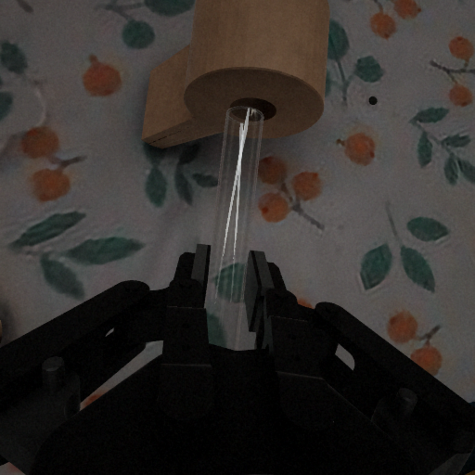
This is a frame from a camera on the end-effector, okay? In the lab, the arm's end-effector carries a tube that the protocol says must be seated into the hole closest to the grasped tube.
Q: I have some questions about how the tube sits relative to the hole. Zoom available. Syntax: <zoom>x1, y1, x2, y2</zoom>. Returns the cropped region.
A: <zoom>170, 80, 350, 260</zoom>
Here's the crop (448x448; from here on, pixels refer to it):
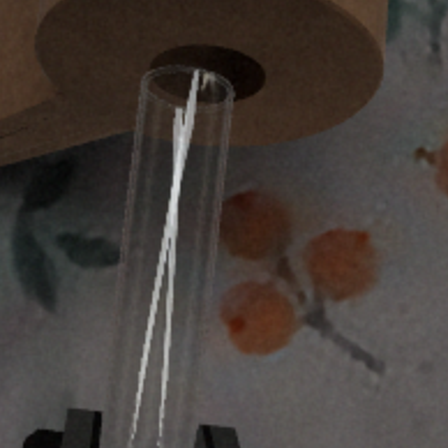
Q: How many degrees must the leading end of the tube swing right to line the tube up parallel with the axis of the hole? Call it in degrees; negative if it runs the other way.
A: -1.2
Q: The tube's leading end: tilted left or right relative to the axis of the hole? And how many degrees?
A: right, 1.2 deg
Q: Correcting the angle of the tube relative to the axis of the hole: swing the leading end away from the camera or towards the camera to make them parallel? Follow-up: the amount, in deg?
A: away, 1.4 deg
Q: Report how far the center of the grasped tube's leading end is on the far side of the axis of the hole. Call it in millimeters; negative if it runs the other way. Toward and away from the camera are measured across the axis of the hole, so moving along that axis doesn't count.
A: 3.4
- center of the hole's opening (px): (207, 75)
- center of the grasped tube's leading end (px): (187, 87)
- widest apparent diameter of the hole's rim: 117 px
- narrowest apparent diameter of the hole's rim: 58 px
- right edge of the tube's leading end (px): (234, 92)
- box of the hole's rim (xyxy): [148, 44, 265, 103]
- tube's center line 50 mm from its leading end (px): (160, 321)
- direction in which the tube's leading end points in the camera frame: [0.11, -0.99, 0.11]
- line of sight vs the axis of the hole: 62.5 deg
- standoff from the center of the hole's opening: 1.2 mm
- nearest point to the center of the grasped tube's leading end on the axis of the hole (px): (206, 81)
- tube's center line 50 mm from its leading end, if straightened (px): (165, 321)
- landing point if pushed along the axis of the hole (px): (188, 81)
